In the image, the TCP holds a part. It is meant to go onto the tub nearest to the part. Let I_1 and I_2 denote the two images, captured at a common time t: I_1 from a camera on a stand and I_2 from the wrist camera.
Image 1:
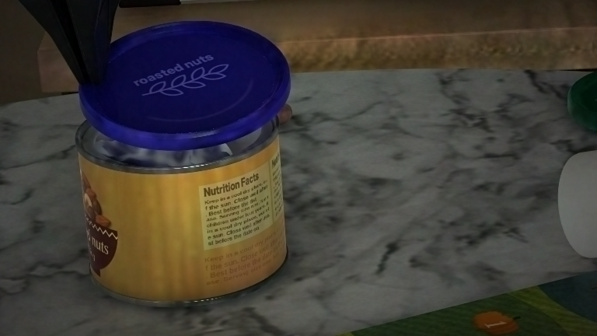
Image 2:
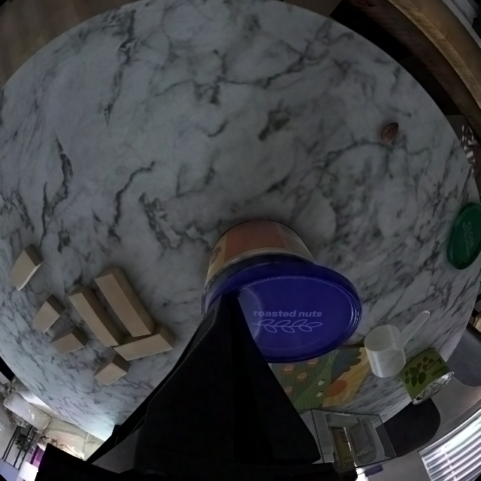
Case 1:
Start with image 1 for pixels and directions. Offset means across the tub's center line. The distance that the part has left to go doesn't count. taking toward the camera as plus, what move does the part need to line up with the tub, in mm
+8 mm

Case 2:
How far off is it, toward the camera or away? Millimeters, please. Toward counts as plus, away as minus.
-8 mm

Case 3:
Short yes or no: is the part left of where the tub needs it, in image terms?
No

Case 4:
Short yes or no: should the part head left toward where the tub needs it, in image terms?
Yes

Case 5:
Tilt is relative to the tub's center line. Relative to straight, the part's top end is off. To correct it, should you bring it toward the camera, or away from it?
away
